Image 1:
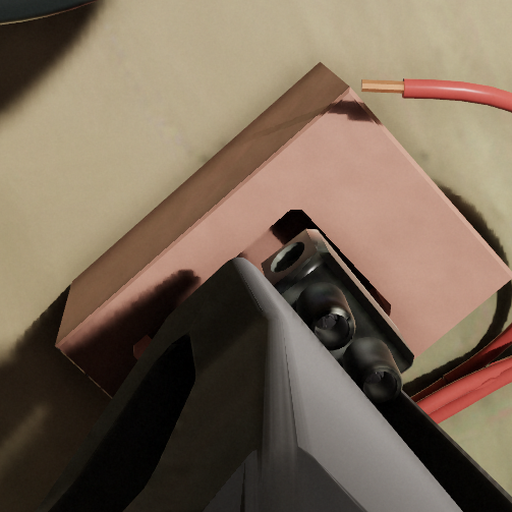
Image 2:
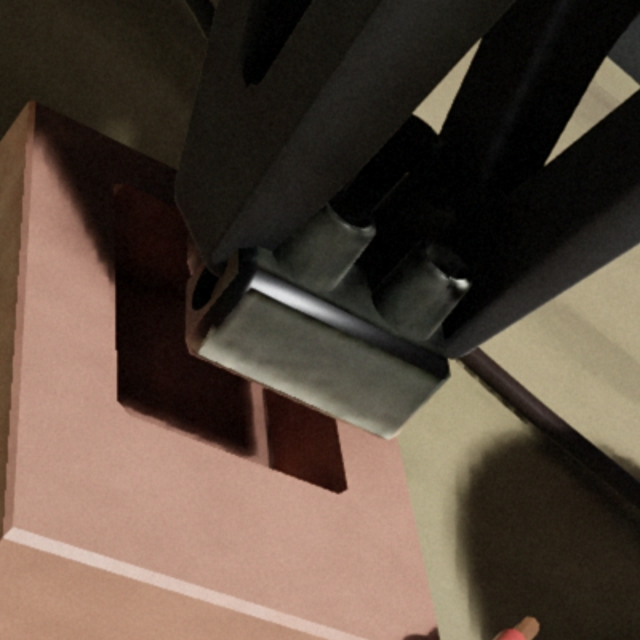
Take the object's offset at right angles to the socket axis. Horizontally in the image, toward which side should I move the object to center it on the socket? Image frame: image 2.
The left.

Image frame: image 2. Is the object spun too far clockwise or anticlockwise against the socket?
clockwise
